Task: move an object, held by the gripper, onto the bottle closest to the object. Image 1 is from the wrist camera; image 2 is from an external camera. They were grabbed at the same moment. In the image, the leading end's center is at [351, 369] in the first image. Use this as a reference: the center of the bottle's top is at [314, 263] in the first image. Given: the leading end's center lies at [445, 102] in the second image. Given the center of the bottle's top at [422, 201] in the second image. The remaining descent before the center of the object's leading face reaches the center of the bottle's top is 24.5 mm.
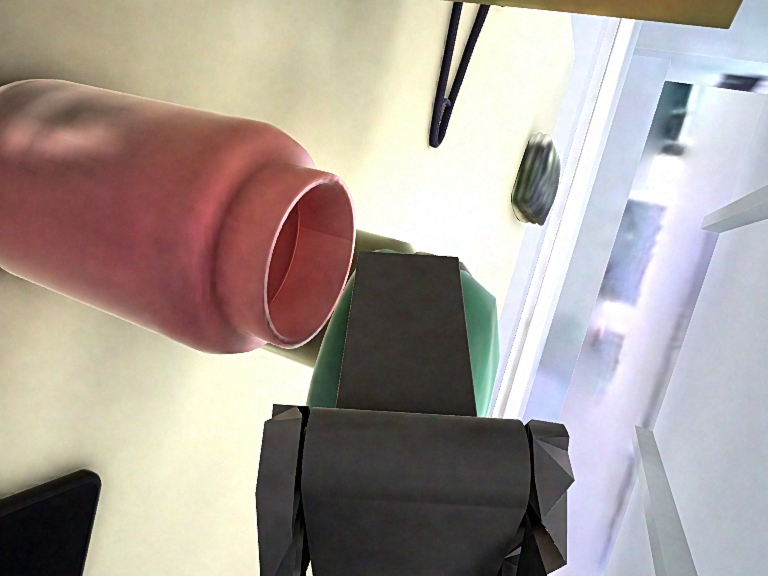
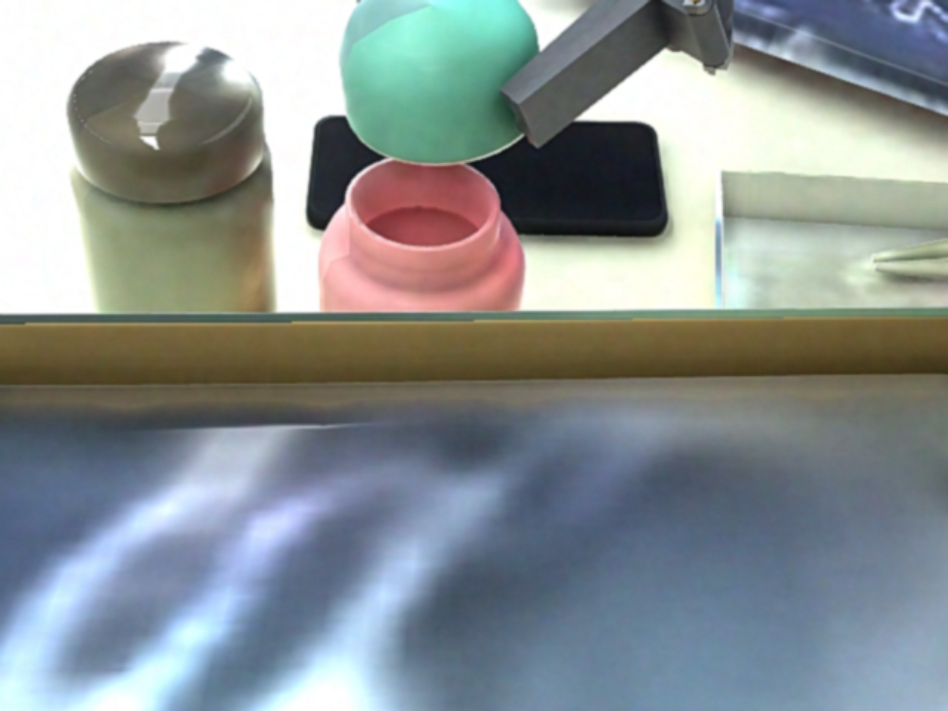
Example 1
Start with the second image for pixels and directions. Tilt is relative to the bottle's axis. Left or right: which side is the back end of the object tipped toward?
Left
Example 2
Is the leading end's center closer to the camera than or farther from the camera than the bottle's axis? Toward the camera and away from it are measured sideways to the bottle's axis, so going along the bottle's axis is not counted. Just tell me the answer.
farther
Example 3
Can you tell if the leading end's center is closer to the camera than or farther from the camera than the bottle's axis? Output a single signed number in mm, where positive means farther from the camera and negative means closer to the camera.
+25.9
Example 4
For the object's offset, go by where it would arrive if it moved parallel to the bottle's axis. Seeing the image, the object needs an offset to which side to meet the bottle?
The left
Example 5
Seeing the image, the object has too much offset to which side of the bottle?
The right
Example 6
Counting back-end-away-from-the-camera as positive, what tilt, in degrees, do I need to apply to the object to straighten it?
2 degrees
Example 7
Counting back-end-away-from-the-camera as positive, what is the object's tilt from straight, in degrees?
-2 degrees
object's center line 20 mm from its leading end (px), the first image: [417, 389]
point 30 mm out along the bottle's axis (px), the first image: [400, 289]
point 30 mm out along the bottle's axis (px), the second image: [423, 131]
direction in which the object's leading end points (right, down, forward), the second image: [0.10, 0.71, 0.69]
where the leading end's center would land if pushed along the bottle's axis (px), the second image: [443, 159]
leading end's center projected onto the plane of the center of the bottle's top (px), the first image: [282, 343]
